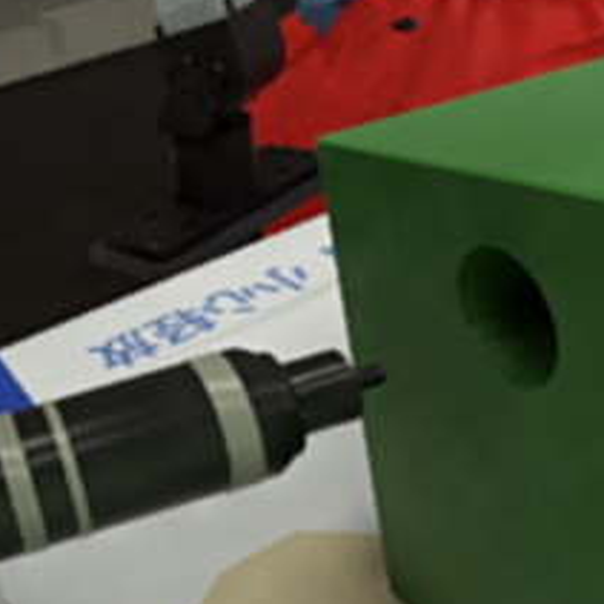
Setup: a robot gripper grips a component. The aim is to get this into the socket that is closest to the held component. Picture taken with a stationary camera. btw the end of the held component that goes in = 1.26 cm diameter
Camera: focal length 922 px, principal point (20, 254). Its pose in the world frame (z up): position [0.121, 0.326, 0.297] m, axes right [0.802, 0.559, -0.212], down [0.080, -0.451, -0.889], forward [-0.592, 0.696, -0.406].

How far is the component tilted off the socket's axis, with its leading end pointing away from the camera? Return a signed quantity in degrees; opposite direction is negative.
0
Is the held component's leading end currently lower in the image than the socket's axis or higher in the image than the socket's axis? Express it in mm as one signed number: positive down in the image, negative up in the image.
+2
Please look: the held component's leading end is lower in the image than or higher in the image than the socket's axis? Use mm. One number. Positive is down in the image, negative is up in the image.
+2
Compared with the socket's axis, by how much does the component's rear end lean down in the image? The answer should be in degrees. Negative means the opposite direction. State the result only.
0
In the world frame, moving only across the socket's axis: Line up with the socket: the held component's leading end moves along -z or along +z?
+z
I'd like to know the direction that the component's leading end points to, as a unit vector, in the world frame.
[0.69, 0.72, 0.00]
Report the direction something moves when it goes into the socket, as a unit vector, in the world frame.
[0.69, 0.72, 0.00]
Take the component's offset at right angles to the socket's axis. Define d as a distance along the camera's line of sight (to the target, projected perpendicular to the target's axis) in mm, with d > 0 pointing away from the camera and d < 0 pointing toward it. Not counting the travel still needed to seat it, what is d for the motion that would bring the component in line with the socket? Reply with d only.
-6
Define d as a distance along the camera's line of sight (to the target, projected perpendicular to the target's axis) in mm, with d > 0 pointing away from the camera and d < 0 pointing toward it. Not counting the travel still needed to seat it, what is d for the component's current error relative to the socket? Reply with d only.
6
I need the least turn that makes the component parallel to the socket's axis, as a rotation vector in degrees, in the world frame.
[0, 0, 0]
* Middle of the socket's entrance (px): (504, 317)
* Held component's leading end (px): (385, 371)
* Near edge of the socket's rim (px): (548, 303)
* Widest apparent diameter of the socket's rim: 154 px
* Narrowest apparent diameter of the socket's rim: 84 px
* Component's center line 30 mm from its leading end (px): (82, 463)
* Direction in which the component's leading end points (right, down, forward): [0.96, -0.27, 0.09]
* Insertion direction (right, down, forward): [0.96, -0.27, 0.09]
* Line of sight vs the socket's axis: 59°
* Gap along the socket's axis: 9 mm
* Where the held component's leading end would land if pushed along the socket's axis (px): (476, 343)
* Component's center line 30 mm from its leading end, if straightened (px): (82, 464)
